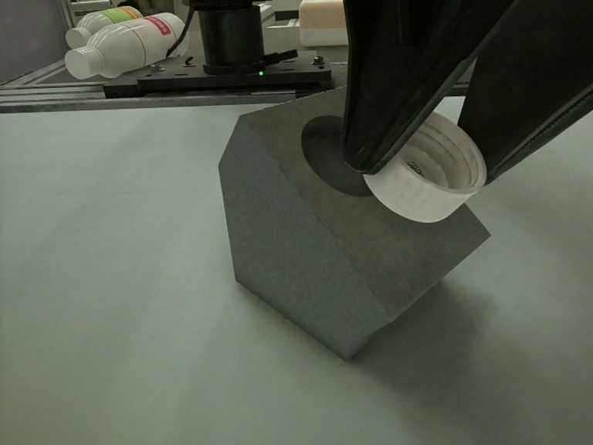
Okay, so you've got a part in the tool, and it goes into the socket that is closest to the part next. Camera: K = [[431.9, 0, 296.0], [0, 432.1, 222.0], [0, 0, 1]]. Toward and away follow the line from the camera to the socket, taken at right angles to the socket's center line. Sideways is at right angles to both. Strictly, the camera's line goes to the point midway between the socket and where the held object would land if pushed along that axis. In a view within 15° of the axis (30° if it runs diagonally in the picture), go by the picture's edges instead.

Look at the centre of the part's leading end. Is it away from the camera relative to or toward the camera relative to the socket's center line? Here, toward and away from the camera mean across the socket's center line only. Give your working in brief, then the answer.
Leading end at [406, 181], socket at [346, 154]
Gap along the axis ≈ 18.9 mm
Pushed straight in, it lands at [370, 215]
Its miss has a component of 30.1 px toward the camera
Scale that way ≈ 2.09 px/mm
Offset = 30.1 / 2.09 = 14.4 mm
Answer: Toward

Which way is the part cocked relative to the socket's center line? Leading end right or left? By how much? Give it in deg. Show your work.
Leading end at [406, 181]
10 mm back along its center line: [426, 156]
If it were straight, that would be at [429, 159]
The difference has a component of 3.4 px left
At about 3.87 px/mm, that's 3.4 / 3.87 = 0.9 mm
Its tail end leans asin(0.9 / 10) = 5° that way, so its leading end points right
Answer: Right, 5 degrees

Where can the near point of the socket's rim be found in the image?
[321, 179]

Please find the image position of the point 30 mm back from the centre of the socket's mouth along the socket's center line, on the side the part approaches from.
[399, 88]

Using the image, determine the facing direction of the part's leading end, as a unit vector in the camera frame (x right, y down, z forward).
[-0.34, 0.55, 0.76]

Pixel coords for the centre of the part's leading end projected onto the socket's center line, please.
[377, 115]
